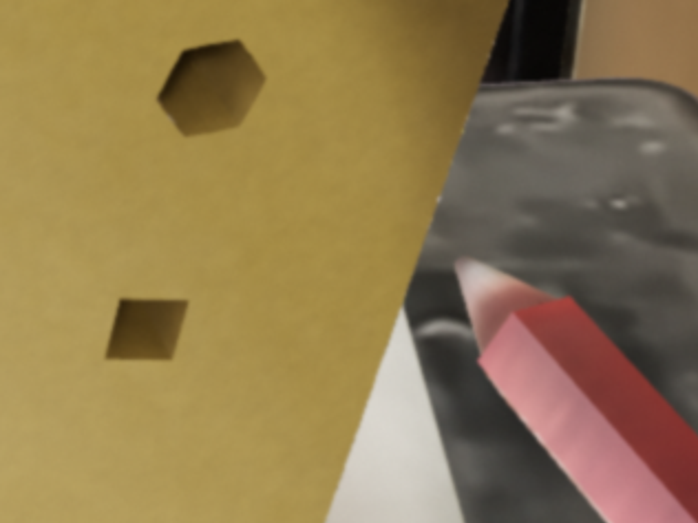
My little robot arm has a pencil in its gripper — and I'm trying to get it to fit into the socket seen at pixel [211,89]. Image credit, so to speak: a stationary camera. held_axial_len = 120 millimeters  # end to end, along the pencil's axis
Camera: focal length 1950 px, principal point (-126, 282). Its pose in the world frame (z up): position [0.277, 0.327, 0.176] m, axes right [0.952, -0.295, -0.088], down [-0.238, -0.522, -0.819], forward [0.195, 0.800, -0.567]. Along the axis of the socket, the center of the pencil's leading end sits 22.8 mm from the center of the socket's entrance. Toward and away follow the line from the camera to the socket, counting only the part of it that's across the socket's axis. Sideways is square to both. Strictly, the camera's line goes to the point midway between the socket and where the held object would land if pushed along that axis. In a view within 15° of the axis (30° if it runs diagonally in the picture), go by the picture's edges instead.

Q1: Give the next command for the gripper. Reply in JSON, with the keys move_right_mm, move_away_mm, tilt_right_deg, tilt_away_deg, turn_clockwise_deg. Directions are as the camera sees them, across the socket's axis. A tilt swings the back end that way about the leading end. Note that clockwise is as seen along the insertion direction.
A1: {"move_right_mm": -7.0, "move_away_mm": -8.7, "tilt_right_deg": -2, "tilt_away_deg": -7, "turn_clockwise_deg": 0}

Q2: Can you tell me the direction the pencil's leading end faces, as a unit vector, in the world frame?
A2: [0.02, 1.00, 0.08]

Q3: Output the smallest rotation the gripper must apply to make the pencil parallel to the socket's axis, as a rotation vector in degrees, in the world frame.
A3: [-5, 1, -5]

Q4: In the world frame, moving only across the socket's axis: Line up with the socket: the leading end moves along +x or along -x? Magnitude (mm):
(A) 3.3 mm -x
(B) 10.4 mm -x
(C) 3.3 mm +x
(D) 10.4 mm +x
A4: B
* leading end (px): (458, 258)
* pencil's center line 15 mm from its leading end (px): (575, 392)
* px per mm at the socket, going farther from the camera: 10.4
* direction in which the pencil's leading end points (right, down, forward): [-0.28, -0.59, 0.75]
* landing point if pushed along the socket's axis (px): (336, 106)
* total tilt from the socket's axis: 7 degrees
